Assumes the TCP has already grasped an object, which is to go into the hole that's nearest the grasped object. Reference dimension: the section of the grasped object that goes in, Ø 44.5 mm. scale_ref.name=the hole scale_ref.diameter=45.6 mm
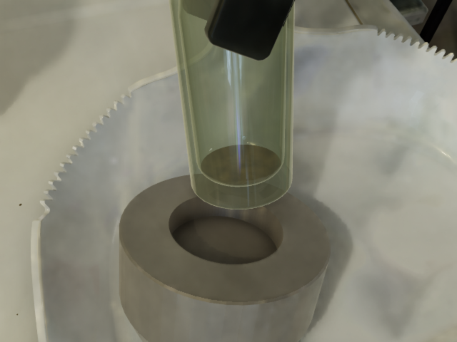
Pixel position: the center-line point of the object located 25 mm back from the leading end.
x=238, y=131

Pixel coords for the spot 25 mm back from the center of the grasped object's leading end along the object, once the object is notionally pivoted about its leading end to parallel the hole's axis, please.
x=249, y=130

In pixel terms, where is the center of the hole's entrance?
x=226, y=225

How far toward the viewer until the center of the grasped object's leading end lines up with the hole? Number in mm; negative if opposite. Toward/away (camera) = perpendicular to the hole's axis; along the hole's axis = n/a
27

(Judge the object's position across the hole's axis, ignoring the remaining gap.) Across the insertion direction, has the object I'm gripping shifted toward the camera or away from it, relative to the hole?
It has shifted away from the camera.

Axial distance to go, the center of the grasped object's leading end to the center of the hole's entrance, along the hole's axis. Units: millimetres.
5 mm

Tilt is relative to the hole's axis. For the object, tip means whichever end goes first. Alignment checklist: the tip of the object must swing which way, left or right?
left

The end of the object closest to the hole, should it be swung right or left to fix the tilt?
It should be swung left.

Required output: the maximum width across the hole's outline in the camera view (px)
115 px

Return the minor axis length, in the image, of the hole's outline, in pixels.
69 px

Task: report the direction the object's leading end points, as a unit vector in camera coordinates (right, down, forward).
[0.06, 0.85, 0.52]

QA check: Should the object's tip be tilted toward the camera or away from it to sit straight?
The tip should be tilted 2.9° toward the camera.

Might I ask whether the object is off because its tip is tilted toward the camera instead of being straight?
No

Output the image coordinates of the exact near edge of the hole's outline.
x=220, y=263

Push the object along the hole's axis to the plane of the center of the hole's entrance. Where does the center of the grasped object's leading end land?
x=240, y=190

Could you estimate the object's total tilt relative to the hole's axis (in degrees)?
10.2°
